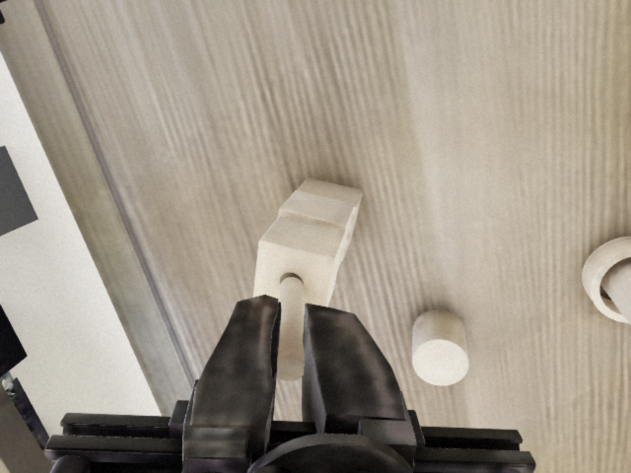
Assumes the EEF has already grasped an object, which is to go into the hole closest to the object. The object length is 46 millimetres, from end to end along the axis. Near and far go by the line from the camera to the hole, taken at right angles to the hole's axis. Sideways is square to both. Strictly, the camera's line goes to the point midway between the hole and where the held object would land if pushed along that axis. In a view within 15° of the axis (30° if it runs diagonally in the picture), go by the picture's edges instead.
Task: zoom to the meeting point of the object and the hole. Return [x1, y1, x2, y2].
[210, 240, 310, 340]
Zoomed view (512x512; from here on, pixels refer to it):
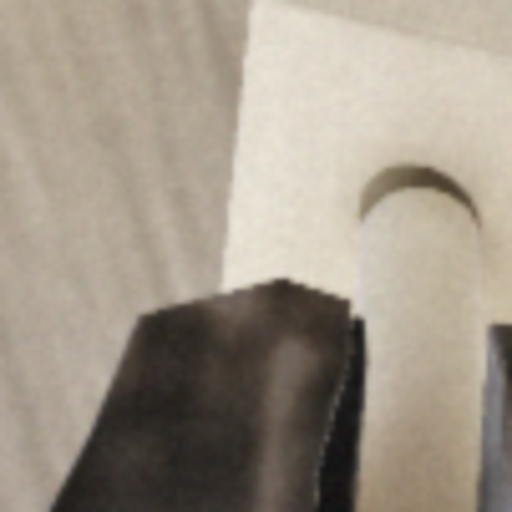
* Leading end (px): (419, 237)
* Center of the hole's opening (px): (419, 222)
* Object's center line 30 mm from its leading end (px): (414, 485)
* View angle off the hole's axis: 33°
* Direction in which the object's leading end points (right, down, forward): [-0.04, -0.40, 0.92]
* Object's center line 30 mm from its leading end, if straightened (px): (291, 476)
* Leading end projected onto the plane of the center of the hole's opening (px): (428, 220)
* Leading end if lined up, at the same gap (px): (410, 239)

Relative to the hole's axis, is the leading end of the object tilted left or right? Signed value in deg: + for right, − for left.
-13

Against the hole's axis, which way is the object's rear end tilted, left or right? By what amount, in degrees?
Right, 13°
